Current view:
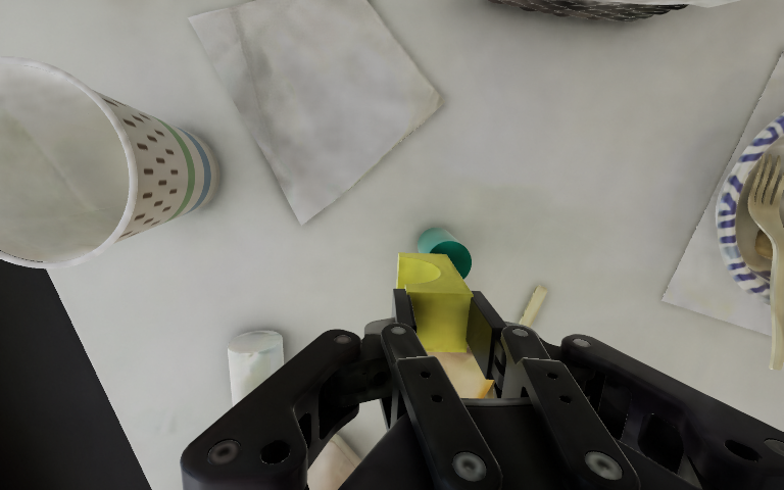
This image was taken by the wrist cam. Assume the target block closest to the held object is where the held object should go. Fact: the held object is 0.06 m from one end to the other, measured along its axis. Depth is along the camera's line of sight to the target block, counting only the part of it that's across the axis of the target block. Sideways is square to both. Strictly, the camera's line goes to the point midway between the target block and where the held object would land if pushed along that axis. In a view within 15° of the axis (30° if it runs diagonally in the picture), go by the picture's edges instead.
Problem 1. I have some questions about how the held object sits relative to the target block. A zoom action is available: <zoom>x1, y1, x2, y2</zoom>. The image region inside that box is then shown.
<zoom>330, 170, 510, 350</zoom>
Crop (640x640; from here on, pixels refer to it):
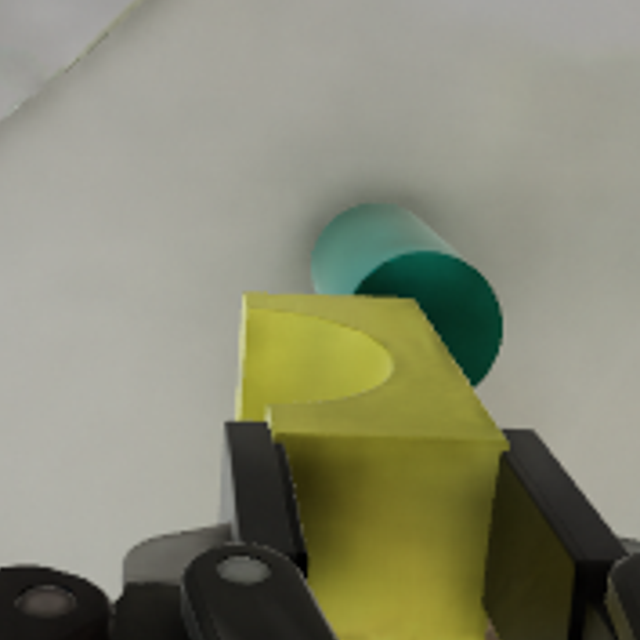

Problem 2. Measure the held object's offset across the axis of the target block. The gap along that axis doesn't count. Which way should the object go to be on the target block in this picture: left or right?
right

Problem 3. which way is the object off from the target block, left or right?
left

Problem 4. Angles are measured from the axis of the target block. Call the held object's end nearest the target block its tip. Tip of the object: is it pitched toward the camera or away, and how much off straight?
Toward, 4°

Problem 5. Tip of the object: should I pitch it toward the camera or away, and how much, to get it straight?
Away, 4°
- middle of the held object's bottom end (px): [322, 375]
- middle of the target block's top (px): [423, 331]
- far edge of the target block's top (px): [461, 400]
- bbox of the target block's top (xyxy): [342, 251, 504, 410]
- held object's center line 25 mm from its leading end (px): [342, 433]
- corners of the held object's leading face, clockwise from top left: [242, 290], [414, 297], [398, 457], [233, 452]
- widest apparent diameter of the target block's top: 164 px
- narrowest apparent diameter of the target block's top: 156 px
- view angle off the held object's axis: 22°
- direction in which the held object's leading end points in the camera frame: [-0.05, -0.27, 0.96]
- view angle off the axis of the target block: 18°
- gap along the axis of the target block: 3.6 mm
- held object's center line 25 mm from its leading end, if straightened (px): [340, 421]
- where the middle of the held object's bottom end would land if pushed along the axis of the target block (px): [320, 369]
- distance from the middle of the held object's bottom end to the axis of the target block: 19.1 mm
